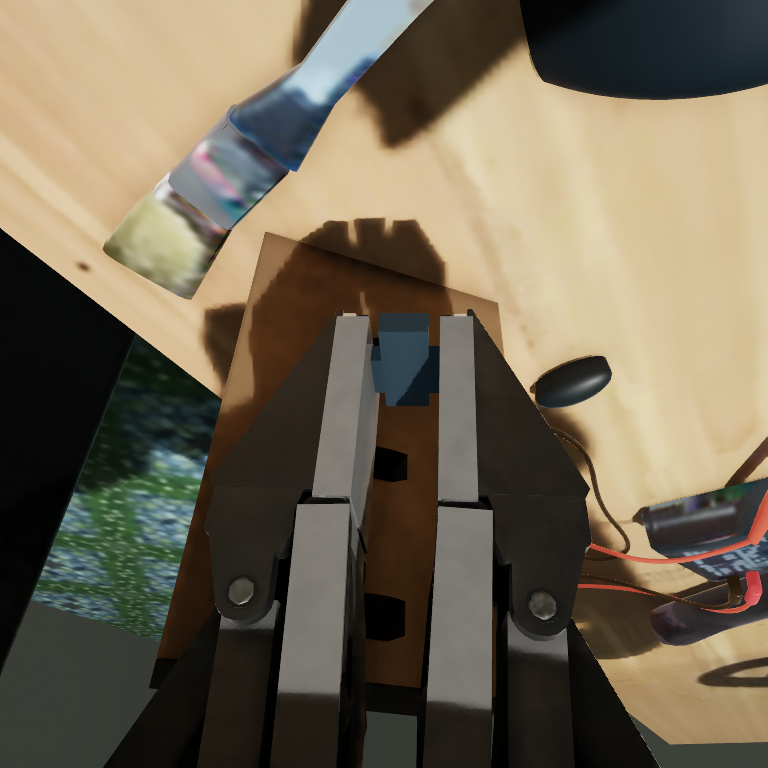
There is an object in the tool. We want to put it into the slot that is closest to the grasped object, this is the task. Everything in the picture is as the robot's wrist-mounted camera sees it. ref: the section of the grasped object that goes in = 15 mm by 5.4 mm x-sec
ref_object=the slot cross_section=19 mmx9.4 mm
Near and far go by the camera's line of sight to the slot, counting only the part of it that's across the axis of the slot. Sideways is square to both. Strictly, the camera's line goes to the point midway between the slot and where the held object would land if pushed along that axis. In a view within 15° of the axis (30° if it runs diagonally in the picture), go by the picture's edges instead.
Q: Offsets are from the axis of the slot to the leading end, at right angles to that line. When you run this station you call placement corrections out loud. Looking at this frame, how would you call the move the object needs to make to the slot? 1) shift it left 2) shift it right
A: 2

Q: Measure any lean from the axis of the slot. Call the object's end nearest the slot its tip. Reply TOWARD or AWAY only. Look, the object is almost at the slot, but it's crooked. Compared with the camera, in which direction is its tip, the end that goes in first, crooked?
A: AWAY

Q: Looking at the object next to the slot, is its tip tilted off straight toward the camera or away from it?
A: Its tip is tilted off away from the camera.

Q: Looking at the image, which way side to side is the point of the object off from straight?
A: Right

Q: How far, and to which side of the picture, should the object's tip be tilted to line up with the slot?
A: 20.6° to the left
